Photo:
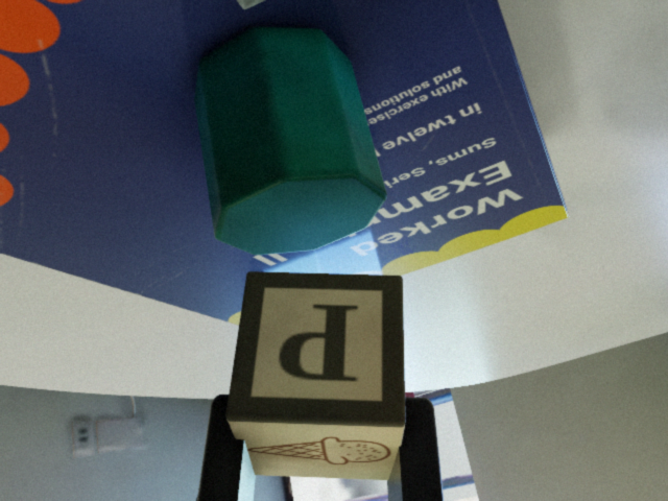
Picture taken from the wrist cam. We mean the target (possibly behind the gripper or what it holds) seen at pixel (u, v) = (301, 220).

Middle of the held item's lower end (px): [326, 314]
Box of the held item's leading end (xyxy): [246, 269, 402, 351]
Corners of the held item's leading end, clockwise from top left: [246, 269], [402, 273], [393, 351], [264, 347]
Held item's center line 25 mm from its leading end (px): [319, 433]
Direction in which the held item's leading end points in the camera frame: [0.04, -0.81, 0.58]
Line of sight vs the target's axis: 64°
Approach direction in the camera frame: [-0.19, -0.90, 0.38]
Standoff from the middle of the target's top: 26 mm
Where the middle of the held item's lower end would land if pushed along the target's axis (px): [304, 202]

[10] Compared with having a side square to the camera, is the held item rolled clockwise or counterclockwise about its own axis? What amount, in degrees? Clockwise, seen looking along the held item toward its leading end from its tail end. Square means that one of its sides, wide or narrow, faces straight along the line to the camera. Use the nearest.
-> Counterclockwise, 3°

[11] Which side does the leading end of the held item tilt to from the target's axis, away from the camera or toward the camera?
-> Away

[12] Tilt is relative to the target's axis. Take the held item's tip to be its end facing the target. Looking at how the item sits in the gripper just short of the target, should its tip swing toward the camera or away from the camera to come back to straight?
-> Its tip should swing 14° toward the camera.

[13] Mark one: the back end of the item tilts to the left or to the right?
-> left

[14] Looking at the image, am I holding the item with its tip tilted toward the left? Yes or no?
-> No

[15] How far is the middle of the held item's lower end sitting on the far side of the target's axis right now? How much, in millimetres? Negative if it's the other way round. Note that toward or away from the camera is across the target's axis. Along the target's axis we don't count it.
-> -9

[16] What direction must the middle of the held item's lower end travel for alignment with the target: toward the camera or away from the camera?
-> Away

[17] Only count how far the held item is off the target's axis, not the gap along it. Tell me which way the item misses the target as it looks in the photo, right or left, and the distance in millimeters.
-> Right, 1 millimeter
